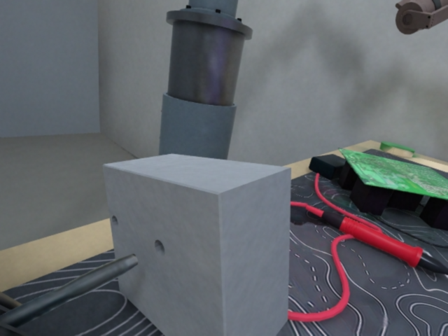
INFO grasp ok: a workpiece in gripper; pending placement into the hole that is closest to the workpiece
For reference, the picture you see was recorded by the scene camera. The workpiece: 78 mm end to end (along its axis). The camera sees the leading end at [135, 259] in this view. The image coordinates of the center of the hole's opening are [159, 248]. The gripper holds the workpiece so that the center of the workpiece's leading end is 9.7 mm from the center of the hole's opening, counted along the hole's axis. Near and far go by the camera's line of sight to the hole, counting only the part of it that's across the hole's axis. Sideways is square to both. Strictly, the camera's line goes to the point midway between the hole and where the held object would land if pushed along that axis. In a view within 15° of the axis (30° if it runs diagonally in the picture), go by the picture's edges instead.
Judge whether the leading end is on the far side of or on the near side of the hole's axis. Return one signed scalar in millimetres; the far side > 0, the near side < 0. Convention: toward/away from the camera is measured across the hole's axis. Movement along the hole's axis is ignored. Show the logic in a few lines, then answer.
Leading end at [135, 259], hole at [159, 248]
Gap along the axis ≈ 9.7 mm
Pushed straight in, it lands at [155, 249]
Its miss has a component of 4.7 px to the far side
Scale that way ≈ 1.06 px/mm
Offset = 4.7 / 1.06 = 4.4 mm
Final answer: 4.4
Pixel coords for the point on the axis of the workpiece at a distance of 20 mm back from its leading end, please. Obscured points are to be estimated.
[83, 284]
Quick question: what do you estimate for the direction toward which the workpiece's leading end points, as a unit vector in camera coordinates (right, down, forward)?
[0.68, -0.19, 0.71]
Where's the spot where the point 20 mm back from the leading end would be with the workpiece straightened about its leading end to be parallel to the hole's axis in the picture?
[83, 283]
